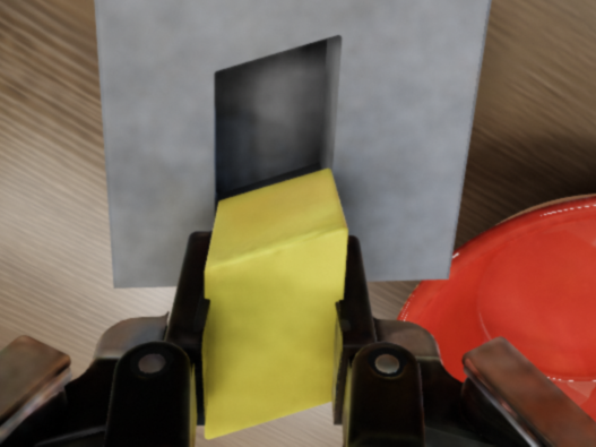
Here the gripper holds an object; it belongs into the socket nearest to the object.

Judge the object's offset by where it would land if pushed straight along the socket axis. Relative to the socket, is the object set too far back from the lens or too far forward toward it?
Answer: Too far back from the lens, 30.3 mm.

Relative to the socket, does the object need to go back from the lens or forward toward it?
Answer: Forward toward the lens, 30.3 mm.

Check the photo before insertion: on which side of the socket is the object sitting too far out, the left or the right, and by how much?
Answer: The left, 5.2 mm

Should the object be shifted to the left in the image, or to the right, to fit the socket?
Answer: It should be shifted to the right.

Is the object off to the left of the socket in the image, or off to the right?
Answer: It's off to the left.

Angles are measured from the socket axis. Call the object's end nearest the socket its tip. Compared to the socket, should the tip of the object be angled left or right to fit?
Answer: Left.

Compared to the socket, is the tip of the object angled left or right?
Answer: Right.

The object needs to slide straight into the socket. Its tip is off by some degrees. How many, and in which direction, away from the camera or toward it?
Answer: 5 degrees, away from the camera.
